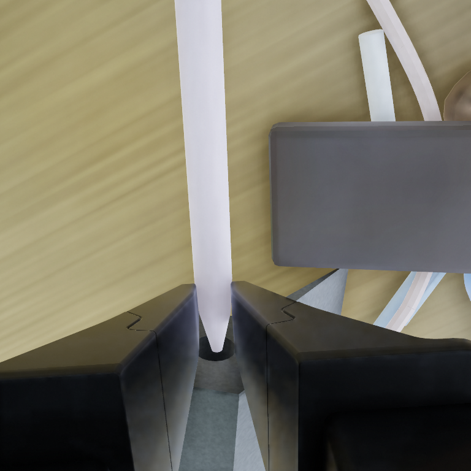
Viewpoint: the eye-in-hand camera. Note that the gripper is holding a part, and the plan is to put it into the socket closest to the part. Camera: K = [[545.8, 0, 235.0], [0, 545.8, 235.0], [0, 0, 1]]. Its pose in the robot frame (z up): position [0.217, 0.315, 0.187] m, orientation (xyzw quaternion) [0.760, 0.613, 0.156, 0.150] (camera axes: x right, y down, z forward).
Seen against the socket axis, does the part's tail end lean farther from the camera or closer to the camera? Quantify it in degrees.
1.5 deg farther
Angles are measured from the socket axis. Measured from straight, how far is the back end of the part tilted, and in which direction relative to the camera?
1.5°, away from the camera
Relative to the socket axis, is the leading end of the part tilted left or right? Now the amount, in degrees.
5.3 deg right
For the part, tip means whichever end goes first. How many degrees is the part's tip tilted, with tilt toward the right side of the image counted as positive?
5.3°
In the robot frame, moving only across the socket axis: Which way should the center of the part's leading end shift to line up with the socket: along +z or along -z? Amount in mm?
3.7 mm -z
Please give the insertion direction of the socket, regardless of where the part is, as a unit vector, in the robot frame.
[0.97, -0.26, 0.00]
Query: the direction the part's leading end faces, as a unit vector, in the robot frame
[0.98, -0.17, 0.03]
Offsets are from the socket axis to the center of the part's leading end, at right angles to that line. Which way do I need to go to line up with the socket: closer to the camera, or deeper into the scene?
Deeper into the scene.
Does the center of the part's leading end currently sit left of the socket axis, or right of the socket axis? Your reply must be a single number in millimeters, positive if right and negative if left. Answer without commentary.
0.8
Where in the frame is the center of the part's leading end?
(217, 349)
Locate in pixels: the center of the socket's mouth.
(214, 347)
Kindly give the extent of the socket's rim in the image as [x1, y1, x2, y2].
[193, 335, 235, 361]
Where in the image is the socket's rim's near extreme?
(213, 361)
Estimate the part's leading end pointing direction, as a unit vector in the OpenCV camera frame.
[0.03, 0.92, 0.39]
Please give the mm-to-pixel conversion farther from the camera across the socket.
2.1
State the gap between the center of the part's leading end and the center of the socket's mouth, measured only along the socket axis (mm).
2.2
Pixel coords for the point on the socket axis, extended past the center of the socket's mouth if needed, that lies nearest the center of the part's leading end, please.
(214, 341)
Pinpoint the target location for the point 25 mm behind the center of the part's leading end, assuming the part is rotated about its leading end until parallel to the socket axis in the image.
(221, 270)
